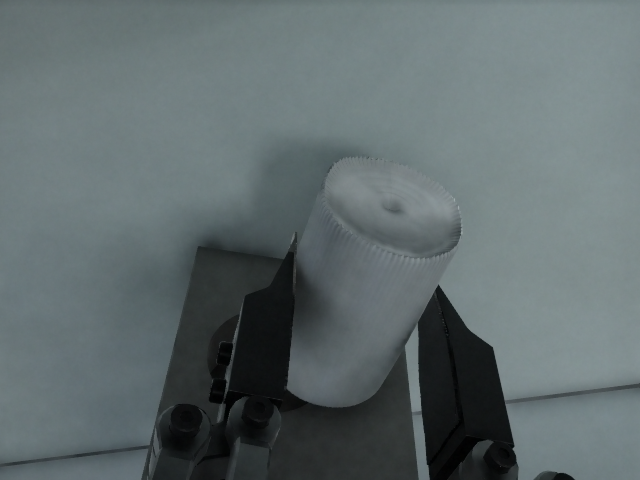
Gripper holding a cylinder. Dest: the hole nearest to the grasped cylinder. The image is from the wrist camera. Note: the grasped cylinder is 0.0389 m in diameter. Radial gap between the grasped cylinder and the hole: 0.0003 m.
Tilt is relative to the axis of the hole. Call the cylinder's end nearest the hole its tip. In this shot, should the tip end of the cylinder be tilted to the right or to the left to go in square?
It should be tilted to the right.
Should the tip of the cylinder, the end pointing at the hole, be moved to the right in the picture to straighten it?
Yes
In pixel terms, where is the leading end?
[325, 355]
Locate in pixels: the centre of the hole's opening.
[269, 357]
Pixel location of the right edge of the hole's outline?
[330, 374]
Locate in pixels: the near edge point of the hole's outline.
[252, 410]
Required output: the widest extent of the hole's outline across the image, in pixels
123 px
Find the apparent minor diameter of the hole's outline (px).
102 px
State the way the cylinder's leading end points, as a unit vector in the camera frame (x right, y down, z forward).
[-0.26, 0.71, 0.66]
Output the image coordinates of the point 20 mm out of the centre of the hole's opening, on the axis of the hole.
[278, 316]
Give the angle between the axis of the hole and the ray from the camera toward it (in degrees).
38 degrees
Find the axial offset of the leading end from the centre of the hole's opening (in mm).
7.9 mm
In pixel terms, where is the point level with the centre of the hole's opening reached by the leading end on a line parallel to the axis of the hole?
[320, 370]
